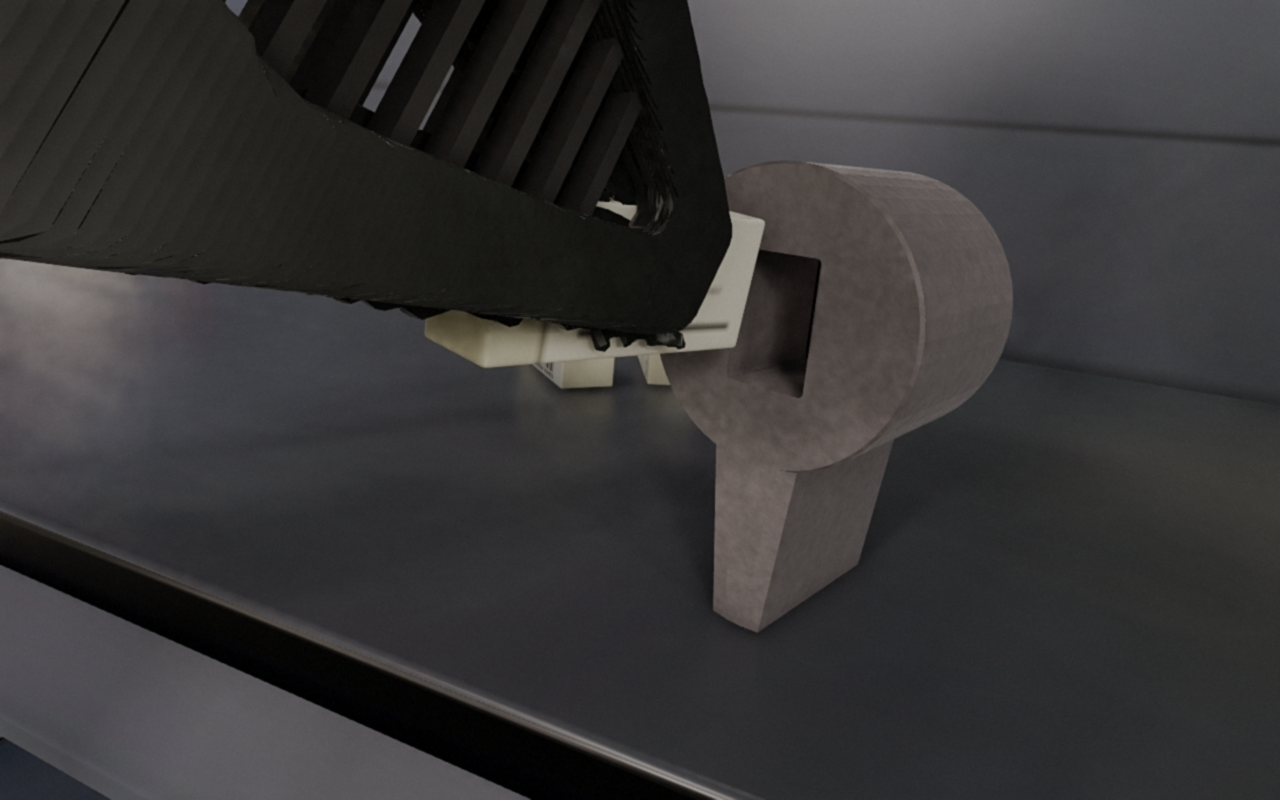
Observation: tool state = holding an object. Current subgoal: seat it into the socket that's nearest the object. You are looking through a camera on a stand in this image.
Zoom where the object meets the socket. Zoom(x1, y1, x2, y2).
zoom(580, 10, 1070, 500)
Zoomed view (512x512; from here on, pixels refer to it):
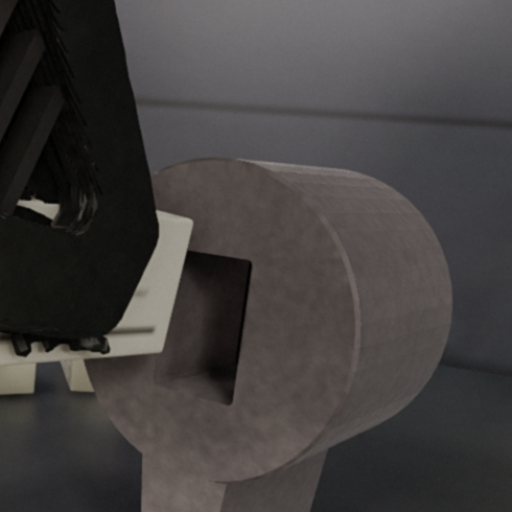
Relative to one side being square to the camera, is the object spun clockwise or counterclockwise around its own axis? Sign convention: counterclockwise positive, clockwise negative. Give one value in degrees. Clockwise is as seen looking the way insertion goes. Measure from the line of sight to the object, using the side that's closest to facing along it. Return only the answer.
-13.1
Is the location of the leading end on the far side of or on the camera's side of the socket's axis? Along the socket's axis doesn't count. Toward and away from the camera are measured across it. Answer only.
far side
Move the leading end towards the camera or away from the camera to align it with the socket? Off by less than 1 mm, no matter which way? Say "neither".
towards
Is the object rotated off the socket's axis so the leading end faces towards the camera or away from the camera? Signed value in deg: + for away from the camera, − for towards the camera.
-0.3
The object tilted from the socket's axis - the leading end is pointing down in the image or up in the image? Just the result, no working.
down
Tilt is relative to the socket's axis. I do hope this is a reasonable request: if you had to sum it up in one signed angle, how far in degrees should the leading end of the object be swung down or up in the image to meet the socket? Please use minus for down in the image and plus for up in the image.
+4.1°
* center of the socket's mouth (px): (199, 326)
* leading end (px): (146, 277)
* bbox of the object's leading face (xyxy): [101, 202, 196, 354]
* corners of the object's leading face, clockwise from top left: (128, 202), (196, 220), (163, 354), (101, 329)
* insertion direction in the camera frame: [0.66, -0.17, 0.73]
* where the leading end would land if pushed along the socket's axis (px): (182, 274)
